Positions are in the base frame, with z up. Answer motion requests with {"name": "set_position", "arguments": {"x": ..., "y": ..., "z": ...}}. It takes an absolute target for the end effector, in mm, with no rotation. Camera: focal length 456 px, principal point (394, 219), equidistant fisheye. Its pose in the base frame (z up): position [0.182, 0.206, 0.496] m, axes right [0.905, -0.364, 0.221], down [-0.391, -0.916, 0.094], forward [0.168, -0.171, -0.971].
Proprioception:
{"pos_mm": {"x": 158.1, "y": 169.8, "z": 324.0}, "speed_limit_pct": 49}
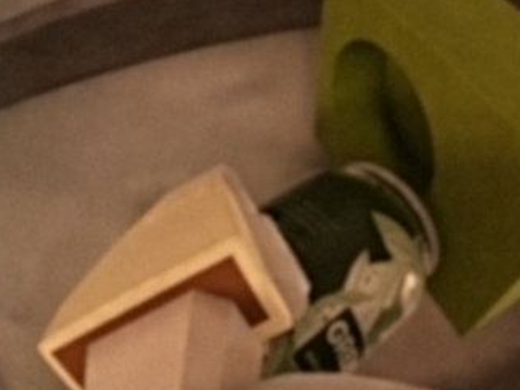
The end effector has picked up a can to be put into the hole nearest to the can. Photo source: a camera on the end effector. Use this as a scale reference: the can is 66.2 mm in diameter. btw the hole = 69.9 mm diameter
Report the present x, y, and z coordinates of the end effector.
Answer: {"x": 158.1, "y": 169.8, "z": 324.0}
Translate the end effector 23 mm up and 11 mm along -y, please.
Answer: {"name": "set_position", "arguments": {"x": 158.1, "y": 158.8, "z": 347.0}}
